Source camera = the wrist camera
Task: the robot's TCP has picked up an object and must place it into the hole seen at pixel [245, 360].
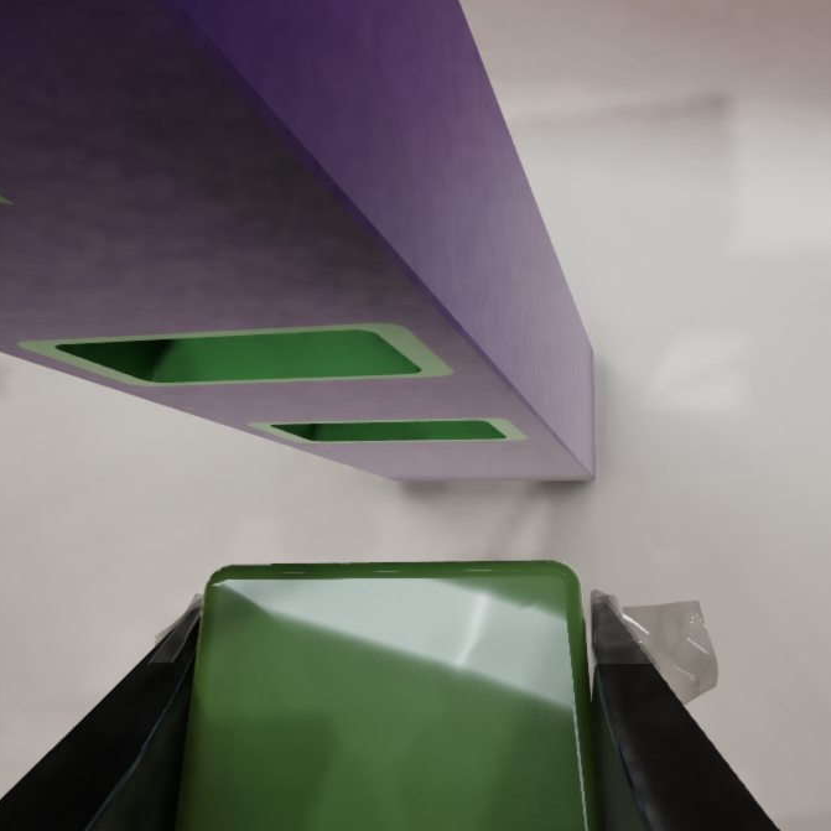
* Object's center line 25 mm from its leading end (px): (394, 800)
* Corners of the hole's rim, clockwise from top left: (45, 345), (370, 328), (426, 373), (151, 383)
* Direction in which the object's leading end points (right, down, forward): [-0.01, -0.89, 0.45]
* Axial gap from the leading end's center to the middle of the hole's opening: 29 mm
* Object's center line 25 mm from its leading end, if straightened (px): (390, 793)
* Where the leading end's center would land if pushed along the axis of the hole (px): (407, 357)
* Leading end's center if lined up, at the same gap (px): (226, 573)
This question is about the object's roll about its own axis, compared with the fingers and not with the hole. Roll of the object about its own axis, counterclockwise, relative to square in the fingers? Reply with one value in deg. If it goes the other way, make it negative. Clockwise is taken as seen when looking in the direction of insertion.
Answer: -2
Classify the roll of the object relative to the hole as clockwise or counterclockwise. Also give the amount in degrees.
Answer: Clockwise, 14 degrees
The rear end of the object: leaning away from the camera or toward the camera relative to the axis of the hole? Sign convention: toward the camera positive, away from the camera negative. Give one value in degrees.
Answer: +13
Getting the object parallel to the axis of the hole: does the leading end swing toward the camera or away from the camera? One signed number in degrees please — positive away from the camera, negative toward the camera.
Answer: -13
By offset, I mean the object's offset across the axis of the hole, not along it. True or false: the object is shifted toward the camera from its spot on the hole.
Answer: True
